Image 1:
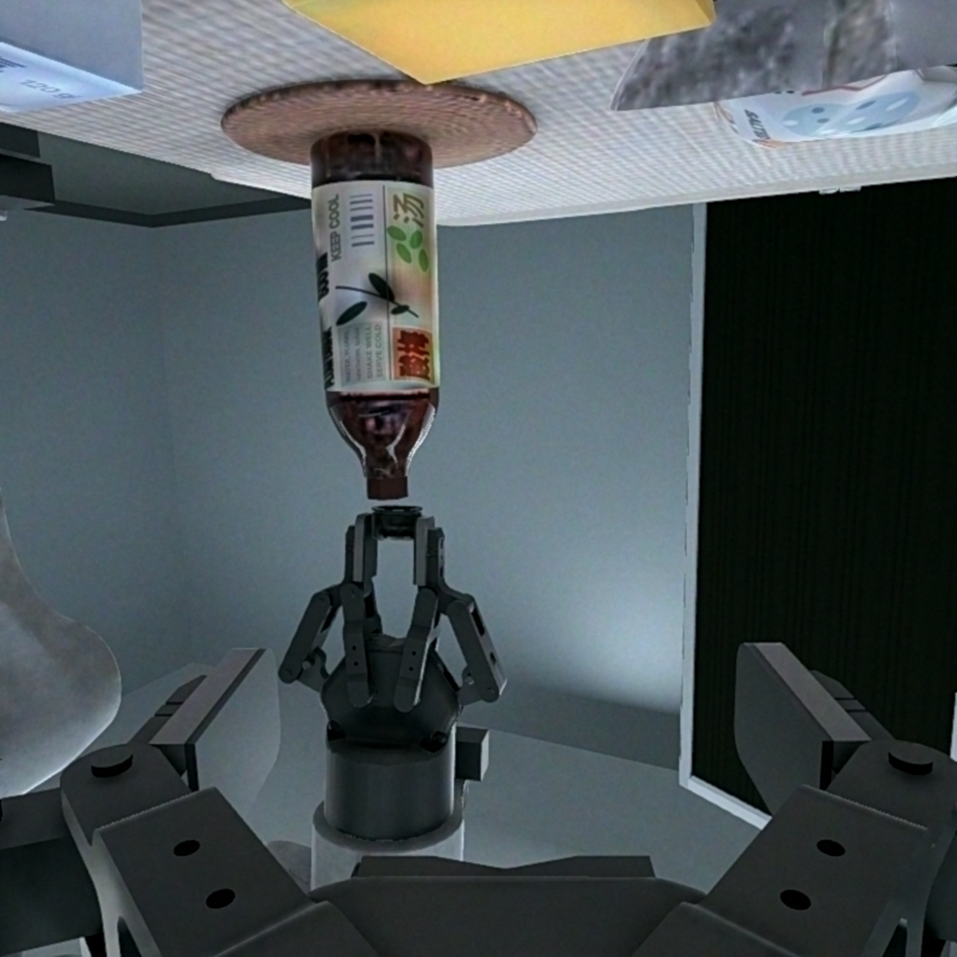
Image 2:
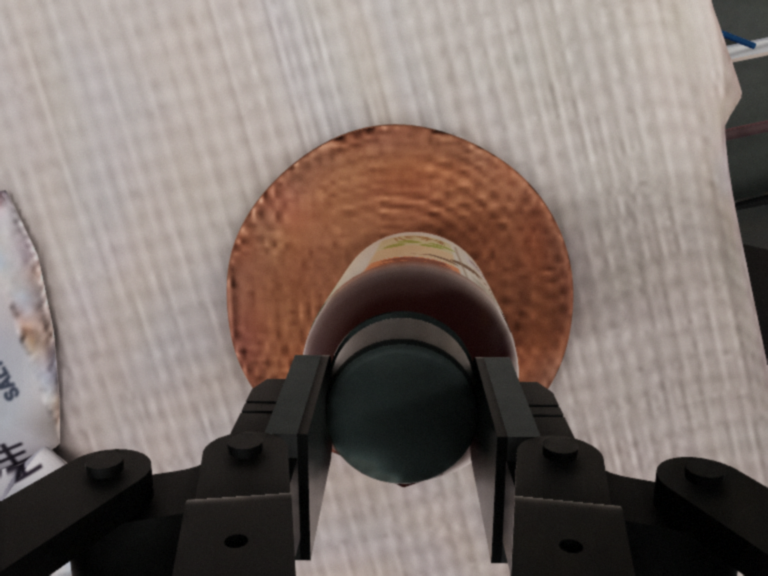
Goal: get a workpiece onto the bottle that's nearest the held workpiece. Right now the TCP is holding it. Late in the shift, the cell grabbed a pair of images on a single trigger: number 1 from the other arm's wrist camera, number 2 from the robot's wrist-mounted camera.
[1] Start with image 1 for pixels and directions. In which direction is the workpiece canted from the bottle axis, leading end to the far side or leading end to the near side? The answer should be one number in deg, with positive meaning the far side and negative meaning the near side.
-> 6

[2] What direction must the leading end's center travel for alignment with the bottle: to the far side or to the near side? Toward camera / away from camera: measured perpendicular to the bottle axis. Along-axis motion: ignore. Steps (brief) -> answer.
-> Image 1: leading end at (397, 507), bottle at (387, 496)
Image 2: leading end at (402, 380), bottle at (405, 434)
Let g be the gap along the axis, d the offset away from image 1's camera, and s the offset to the right in image 1
s ≈ 5.1 mm
In image 1 it looks 6.6 mm out along the axis: 0.98 g - 0.19 d = 6.6
In image 2 it looks -10.8 mm out along the axis: 0.32 g - 0.91 d - 0.25 s = -10.8
Solving: g = 9.4 mm, d = 13.8 mm
Final answer: near side

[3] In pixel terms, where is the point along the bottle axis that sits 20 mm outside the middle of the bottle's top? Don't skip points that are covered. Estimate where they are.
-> (389, 531)

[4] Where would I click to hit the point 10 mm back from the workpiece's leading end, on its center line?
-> (396, 524)

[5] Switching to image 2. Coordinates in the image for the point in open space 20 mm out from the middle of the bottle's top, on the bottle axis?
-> (403, 468)

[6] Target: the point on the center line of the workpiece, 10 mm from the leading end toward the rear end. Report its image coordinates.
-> (401, 399)

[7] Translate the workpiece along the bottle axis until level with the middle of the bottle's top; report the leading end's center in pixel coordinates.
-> (403, 369)

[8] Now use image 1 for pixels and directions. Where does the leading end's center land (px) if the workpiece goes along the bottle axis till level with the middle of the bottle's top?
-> (396, 491)
